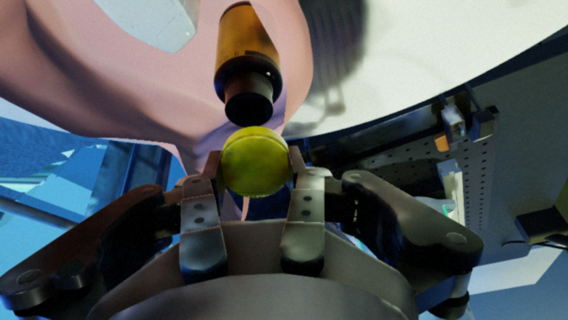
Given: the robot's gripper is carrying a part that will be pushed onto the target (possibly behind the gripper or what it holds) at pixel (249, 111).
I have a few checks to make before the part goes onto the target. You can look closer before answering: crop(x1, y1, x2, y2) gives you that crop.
crop(190, 80, 330, 220)
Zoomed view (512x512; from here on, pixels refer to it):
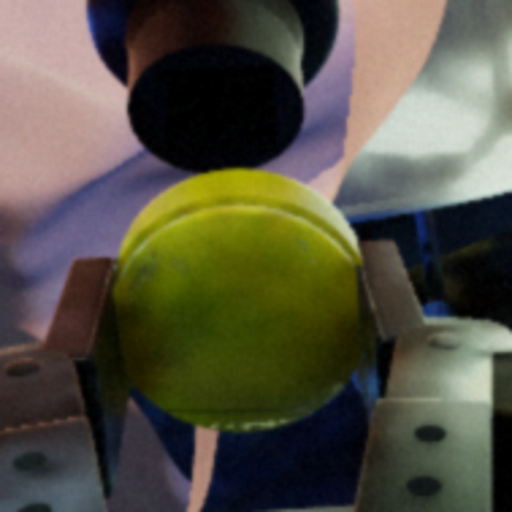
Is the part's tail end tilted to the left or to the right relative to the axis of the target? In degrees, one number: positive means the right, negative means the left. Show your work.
Leading end at (241, 283)
10 mm back along its center line: (241, 314)
If it were straight, that would be at (243, 333)
The difference has a component of 1.6 px to the left
At about 6.46 px/mm, that's 1.6 / 6.46 = 0.2 mm
Its tail end leans asin(0.2 / 10) = 1° that way, so its leading end points to the right
So: -1
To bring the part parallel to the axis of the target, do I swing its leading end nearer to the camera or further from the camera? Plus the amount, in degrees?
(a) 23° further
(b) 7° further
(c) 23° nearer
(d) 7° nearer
c
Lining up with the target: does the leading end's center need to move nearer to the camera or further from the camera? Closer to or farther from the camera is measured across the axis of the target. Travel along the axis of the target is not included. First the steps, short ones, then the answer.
Leading end at (241, 283), target at (216, 113)
Gap along the axis ≈ 37.0 mm
Pushed straight on, it lands at (235, 124)
Its miss has a component of 11.6 px further from the camera
Scale that way ≈ 4.07 px/mm
Offset = 11.6 / 4.07 = 2.9 mm
So: nearer
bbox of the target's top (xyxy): [127, 44, 304, 174]
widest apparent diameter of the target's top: 177 px
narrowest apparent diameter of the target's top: 130 px
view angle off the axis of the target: 43°
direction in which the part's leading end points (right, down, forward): [-0.08, -0.49, 0.87]
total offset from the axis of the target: 4.4 mm
